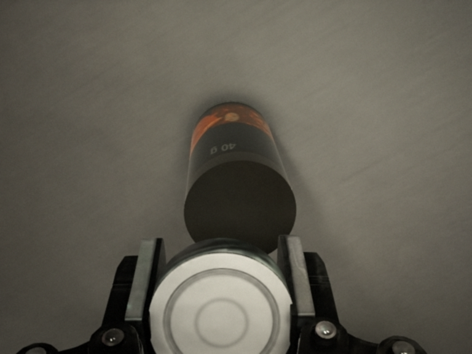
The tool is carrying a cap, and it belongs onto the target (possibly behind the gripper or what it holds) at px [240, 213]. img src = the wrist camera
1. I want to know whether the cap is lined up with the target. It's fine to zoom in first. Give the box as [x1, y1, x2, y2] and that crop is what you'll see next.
[100, 64, 390, 354]
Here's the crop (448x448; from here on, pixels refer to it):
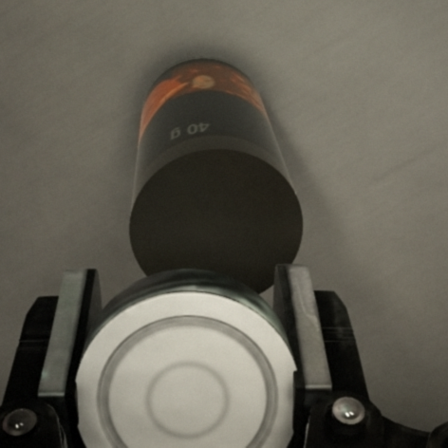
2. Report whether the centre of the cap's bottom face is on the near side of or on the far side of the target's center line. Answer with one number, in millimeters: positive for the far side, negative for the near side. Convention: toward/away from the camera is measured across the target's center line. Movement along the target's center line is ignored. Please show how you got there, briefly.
Leading end at (187, 368), target at (216, 230)
Gap along the axis ≈ 37.3 mm
Pushed straight on, it lands at (184, 273)
Its miss has a component of 40.8 px to the far side
Scale that way ≈ 3.81 px/mm
Offset = 40.8 / 3.81 = 10.7 mm
=> +10.7
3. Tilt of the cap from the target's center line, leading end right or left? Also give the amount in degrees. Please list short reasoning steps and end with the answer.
Leading end at (187, 368)
10 mm back along its center line: (187, 393)
If it were straight, that would be at (188, 402)
The difference has a component of 0.0 px left
At about 5.54 px/mm, that's 0.0 / 5.54 = 0.0 mm
Its tail end leans asin(0.0 / 10) = 0° that way
=> 0°
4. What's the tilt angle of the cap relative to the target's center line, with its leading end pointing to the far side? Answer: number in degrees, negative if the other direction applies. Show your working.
If it were straight, the cap would be seen about 36° from end-on
It's seen about 25° from end-on
Its tail end leans 36 - 25 = 11° to the near side, so its leading end points to the far side
=> +11
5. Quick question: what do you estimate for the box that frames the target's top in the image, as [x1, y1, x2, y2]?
[129, 149, 302, 305]
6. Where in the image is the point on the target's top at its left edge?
(128, 236)
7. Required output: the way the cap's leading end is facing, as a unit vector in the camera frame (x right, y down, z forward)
[-0.03, -0.20, 0.98]
